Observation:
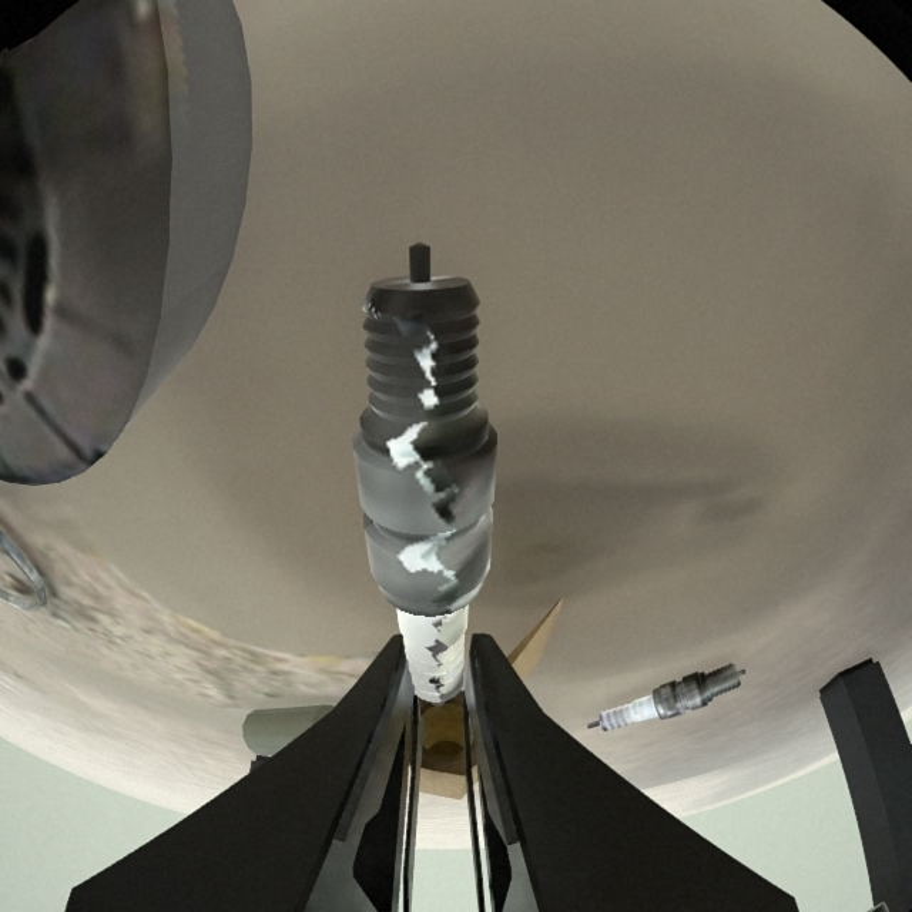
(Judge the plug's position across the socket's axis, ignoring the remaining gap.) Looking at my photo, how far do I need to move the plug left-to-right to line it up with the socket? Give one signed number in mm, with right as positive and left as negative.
+2 mm

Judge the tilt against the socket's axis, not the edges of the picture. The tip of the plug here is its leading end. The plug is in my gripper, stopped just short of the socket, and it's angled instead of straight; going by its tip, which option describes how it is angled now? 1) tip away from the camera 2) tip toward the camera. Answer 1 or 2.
2

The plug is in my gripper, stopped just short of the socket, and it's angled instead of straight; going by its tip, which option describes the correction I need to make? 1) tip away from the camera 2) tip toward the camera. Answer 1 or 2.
1

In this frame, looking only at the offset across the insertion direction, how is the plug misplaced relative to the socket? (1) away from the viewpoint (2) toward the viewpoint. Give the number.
1

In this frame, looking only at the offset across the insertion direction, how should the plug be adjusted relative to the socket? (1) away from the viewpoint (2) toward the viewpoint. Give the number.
2
